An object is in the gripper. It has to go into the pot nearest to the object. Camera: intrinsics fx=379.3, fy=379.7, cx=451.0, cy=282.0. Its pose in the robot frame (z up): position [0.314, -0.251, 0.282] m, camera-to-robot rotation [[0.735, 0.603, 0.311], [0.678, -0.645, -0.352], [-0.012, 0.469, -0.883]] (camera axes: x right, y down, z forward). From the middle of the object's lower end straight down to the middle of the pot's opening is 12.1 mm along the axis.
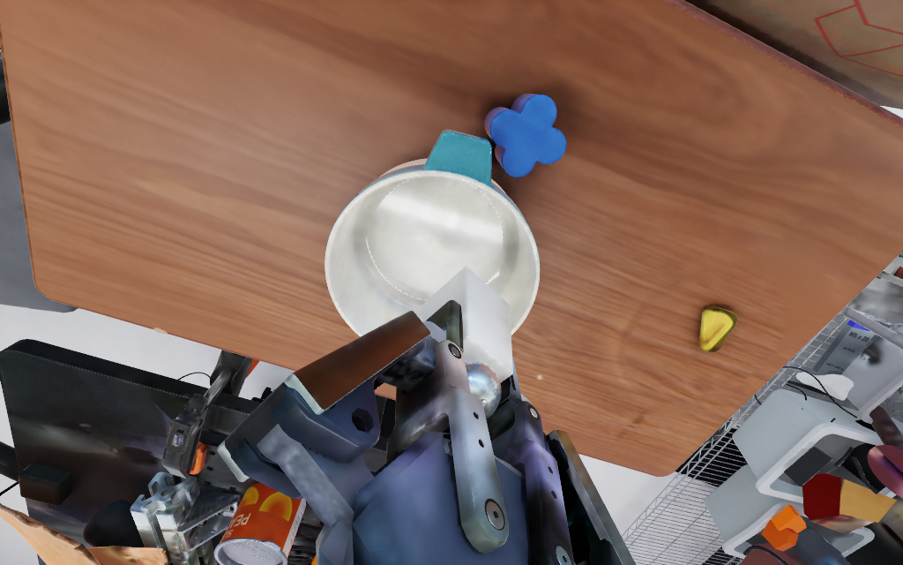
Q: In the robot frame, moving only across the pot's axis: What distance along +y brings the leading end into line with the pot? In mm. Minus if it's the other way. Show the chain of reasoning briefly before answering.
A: Move right ≈ -19.3 mm, along [0.76, 0.65, 0.00]
Move farther from the camera ≈ -8.1 mm, along [0.65, -0.76, 0.00]
y: -19.3 × 0.65 + -8.1 × -0.76 = -6.4 mm
=> -6.4
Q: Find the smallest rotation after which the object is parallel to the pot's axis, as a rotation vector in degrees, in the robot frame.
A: [0, 0, 0]
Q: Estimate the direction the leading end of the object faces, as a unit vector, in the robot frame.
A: [0.00, 0.00, -1.00]
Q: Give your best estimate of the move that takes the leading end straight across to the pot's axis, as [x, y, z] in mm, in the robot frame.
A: [-19.9, -6.4, 0.0]
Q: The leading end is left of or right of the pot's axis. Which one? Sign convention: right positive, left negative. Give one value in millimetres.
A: 19.3
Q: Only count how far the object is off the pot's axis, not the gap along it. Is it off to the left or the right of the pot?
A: right
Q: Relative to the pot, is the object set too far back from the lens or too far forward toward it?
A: Too far back from the lens, 8.1 mm.
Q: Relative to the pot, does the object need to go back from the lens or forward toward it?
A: Forward toward the lens, 8.1 mm.
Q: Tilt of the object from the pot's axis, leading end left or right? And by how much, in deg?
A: 0 degrees
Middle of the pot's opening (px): (432, 280)
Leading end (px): (465, 304)
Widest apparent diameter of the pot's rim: 207 px
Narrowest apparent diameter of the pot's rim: 183 px
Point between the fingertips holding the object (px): (467, 335)
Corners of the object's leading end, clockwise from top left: (420, 304), (466, 264), (510, 304), (465, 341)
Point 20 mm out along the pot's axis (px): (430, 298)
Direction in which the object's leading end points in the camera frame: [0.01, -0.46, 0.89]
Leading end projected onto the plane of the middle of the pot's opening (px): (465, 294)
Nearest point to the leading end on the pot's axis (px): (431, 290)
